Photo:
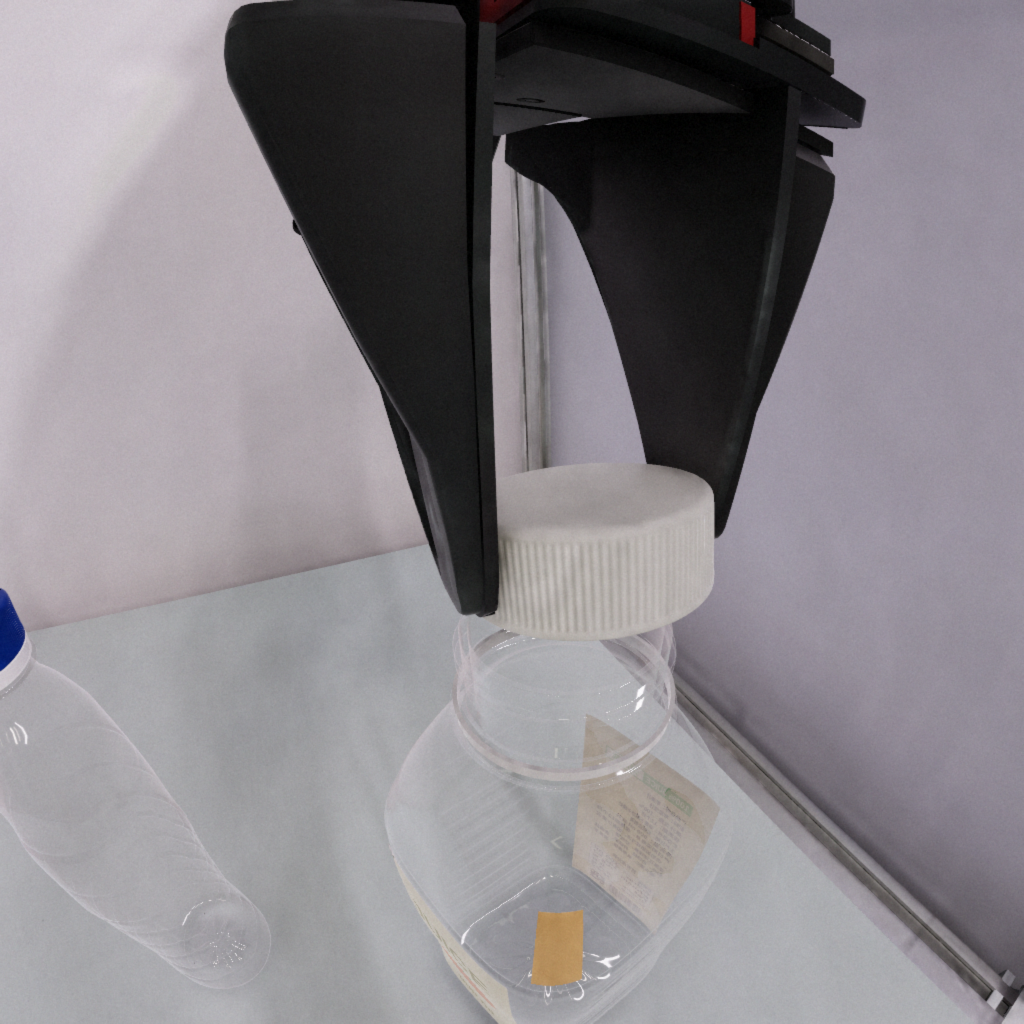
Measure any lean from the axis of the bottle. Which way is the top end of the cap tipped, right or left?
It's tipped left.
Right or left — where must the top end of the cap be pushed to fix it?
It must be pushed to the right.
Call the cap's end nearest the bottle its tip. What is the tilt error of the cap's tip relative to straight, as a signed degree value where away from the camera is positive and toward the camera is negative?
-8°
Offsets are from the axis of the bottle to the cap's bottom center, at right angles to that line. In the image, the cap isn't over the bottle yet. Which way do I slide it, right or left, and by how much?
Left, 4.0 mm
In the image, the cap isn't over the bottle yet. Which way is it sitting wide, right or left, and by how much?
Right, 4.0 mm
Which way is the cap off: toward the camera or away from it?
Away from the camera, 4.6 mm.
